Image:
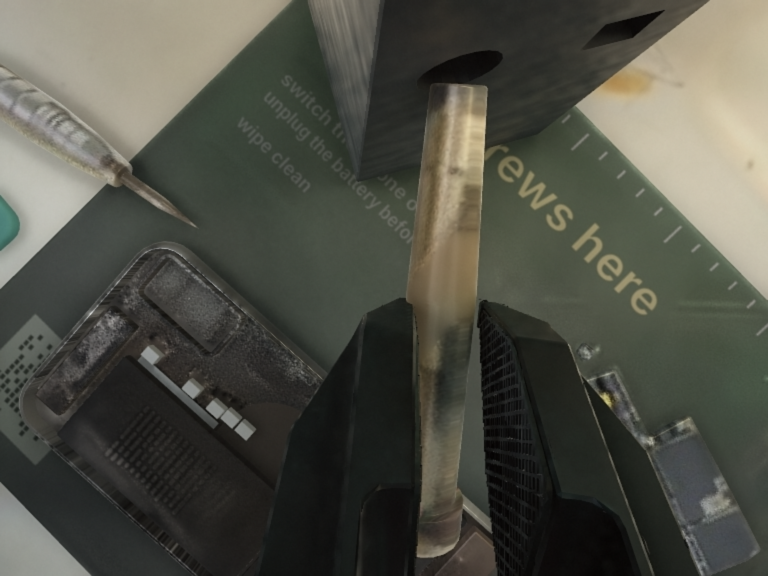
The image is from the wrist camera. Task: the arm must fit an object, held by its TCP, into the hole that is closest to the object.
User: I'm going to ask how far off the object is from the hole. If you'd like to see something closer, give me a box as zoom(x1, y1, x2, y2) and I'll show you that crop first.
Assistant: zoom(310, 0, 690, 380)
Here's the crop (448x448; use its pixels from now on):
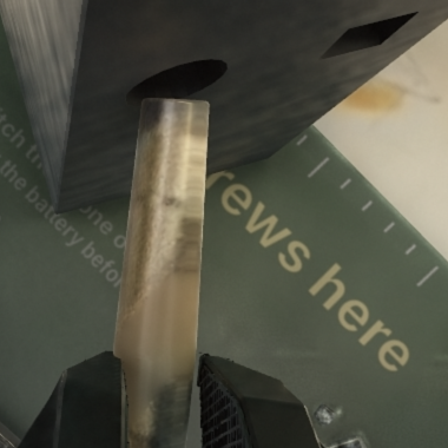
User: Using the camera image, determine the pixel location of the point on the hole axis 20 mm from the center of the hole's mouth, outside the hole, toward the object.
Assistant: (214, 228)
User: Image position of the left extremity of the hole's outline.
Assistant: (125, 102)
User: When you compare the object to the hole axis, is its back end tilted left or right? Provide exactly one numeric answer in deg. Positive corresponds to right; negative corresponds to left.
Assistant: -20.7
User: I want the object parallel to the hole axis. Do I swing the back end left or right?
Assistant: right
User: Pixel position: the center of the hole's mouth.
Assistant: (175, 84)
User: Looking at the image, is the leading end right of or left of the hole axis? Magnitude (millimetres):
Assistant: 0.5 mm left
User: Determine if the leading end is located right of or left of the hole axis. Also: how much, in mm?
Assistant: 0.5 mm left
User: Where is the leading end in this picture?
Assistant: (175, 99)
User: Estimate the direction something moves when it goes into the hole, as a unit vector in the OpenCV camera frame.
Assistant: [-0.26, -0.96, -0.02]
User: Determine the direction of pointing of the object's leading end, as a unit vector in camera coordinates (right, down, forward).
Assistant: [0.05, -0.95, -0.32]
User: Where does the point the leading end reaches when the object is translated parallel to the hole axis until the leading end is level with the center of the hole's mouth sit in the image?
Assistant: (171, 85)
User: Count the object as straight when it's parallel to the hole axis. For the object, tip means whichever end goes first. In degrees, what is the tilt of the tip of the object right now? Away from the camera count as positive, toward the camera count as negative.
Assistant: -14.1°
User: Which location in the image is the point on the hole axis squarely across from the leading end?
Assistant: (179, 98)
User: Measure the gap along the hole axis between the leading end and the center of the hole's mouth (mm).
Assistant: 2.0
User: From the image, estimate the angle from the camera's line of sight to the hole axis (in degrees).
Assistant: 73.1
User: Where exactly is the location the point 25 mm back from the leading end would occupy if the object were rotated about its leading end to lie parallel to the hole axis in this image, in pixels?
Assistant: (223, 279)
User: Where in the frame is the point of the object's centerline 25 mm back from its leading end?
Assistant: (160, 280)
